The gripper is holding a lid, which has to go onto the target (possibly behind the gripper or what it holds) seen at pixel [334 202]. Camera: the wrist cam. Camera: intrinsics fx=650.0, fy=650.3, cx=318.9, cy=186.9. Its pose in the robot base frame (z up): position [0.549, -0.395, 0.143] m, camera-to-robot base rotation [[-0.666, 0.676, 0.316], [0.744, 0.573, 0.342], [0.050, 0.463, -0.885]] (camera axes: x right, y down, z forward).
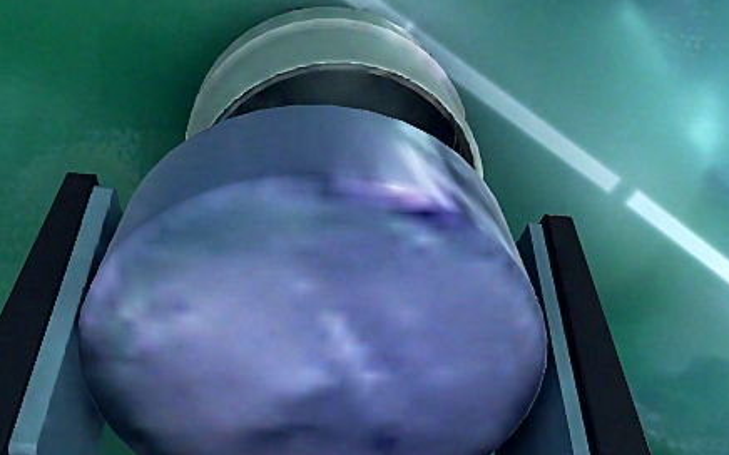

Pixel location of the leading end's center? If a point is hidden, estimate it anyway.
[313, 283]

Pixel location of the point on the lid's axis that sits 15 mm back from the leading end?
[312, 354]

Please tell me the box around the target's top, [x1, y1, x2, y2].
[182, 55, 482, 321]

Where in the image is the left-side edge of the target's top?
[183, 219]

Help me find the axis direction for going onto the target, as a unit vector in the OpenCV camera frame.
[-0.05, -0.46, 0.88]

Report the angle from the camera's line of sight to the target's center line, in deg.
29

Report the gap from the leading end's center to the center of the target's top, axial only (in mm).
25.4

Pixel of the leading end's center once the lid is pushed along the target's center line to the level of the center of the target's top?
[308, 204]

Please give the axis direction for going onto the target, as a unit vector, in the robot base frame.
[0.00, 0.00, -1.00]

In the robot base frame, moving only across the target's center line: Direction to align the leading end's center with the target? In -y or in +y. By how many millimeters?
3.5 mm +y

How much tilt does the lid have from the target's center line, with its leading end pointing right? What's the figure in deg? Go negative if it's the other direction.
4

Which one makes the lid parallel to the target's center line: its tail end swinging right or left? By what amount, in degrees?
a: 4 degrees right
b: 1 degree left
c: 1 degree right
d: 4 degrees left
a

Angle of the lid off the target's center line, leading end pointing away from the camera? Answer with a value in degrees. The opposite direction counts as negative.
-4

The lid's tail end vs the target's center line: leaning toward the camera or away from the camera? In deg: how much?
4 degrees away

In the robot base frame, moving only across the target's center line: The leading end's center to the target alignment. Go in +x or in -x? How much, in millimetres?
3.6 mm -x

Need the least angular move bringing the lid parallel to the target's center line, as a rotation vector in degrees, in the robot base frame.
[1, -6, 0]

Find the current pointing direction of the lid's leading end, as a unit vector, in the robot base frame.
[-0.10, -0.01, -0.99]
